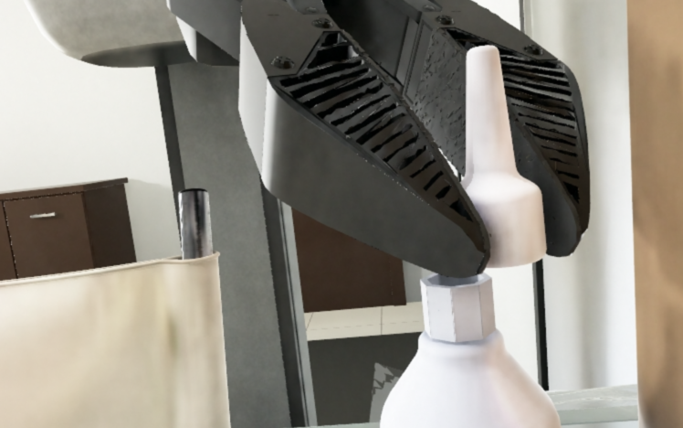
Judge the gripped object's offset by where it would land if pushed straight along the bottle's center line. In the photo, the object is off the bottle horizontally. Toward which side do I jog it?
The left side

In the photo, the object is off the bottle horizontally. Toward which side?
The right side

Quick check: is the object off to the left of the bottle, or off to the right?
It's off to the right.
